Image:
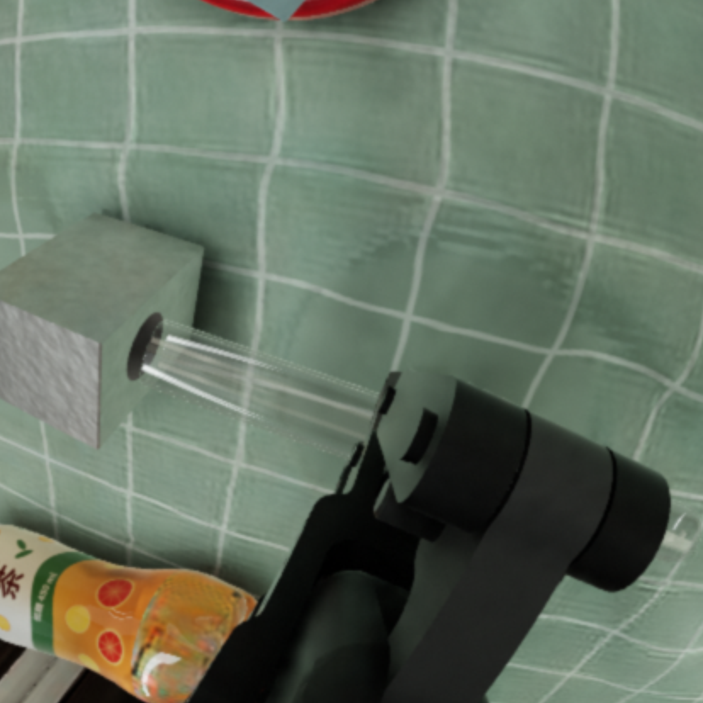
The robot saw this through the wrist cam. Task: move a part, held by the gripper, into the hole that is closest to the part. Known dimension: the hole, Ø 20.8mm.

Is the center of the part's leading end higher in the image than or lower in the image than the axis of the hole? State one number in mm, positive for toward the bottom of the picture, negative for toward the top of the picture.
0

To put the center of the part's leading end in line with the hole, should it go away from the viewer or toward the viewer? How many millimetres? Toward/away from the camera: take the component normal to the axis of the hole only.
3 mm toward

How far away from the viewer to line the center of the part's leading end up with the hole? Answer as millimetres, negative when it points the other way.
-3

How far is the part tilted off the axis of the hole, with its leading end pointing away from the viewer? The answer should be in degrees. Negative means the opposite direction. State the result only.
-5

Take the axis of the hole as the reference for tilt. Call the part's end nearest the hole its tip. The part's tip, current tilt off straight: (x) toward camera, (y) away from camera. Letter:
x
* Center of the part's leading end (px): (153, 351)
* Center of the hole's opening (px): (145, 346)
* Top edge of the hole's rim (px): (159, 312)
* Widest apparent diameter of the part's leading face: 69 px
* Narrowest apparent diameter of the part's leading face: 16 px
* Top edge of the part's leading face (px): (165, 319)
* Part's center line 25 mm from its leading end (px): (236, 381)
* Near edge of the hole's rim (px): (133, 341)
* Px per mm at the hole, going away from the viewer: 1.2
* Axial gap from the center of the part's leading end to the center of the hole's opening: 2 mm
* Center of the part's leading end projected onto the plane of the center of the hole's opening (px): (147, 349)
